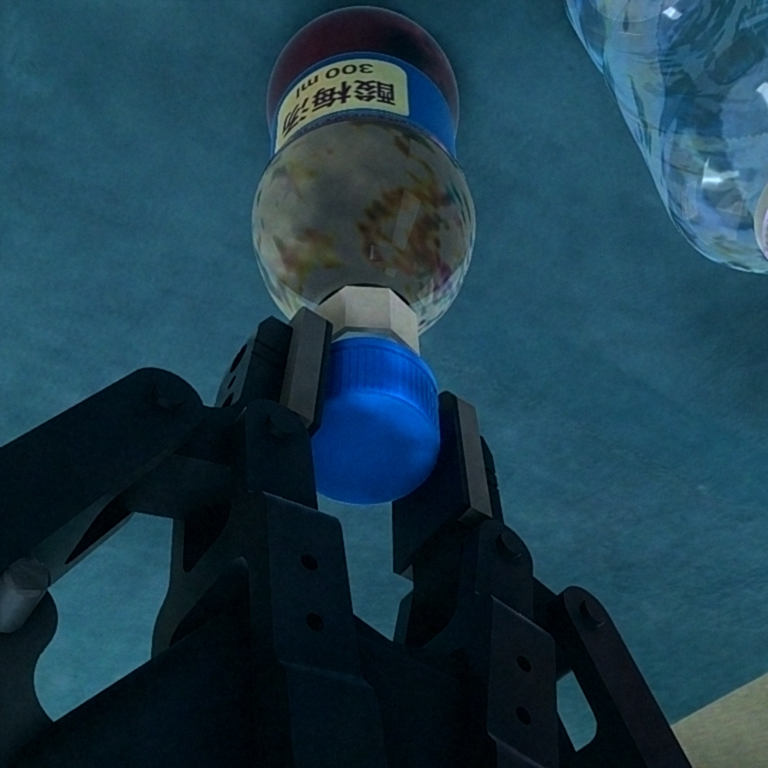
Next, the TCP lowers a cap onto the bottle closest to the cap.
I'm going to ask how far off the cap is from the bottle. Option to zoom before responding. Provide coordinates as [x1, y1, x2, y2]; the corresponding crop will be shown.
[200, 270, 470, 540]
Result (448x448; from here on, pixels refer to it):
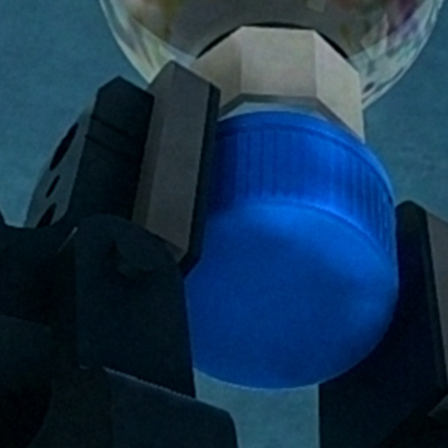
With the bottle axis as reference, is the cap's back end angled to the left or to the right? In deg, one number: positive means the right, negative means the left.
-1
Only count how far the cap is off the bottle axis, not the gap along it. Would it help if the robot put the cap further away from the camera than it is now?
Yes
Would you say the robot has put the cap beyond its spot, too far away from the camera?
No
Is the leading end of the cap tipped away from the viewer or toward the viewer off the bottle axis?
away
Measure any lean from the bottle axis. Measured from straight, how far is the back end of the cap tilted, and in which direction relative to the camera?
6°, toward the camera
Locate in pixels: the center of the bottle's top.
x=272, y=164
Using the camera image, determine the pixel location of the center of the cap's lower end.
x=273, y=211
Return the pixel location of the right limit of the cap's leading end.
x=394, y=212
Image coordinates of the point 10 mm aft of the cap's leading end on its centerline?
x=272, y=260
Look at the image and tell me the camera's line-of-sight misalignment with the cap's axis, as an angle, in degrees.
36
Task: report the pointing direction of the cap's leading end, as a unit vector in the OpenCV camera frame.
[-0.01, -0.58, 0.82]
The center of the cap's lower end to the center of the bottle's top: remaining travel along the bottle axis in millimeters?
11 mm
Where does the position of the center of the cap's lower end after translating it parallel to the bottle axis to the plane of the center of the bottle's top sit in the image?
x=272, y=155
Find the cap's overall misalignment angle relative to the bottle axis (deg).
7
